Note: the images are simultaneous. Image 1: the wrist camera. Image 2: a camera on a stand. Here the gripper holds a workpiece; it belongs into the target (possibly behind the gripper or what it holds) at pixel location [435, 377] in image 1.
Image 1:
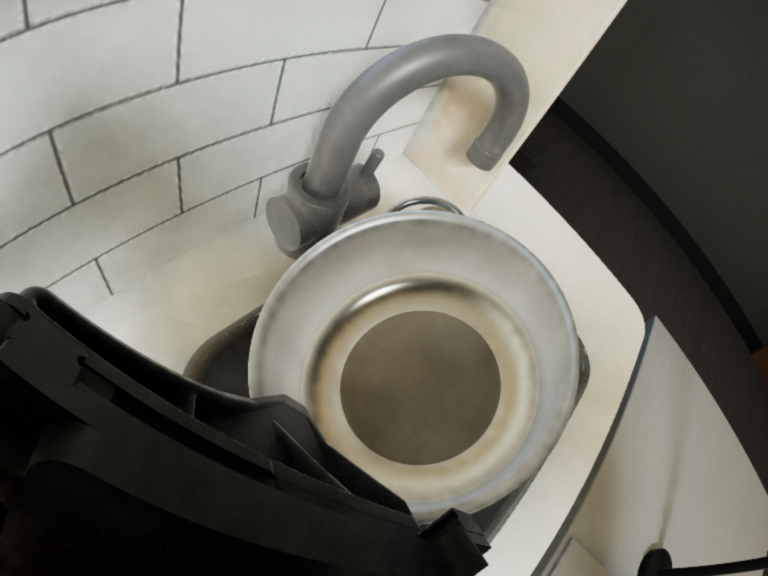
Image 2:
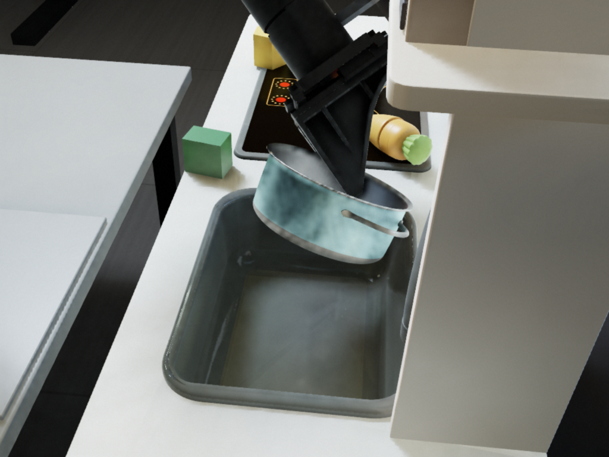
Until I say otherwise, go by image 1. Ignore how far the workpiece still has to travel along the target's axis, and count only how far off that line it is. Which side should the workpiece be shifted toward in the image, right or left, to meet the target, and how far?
Right, 21.5 mm
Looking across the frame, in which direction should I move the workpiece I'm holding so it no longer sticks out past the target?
To the right.
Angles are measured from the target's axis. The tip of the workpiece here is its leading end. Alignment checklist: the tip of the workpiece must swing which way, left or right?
left
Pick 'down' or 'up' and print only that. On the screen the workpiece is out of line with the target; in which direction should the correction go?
up
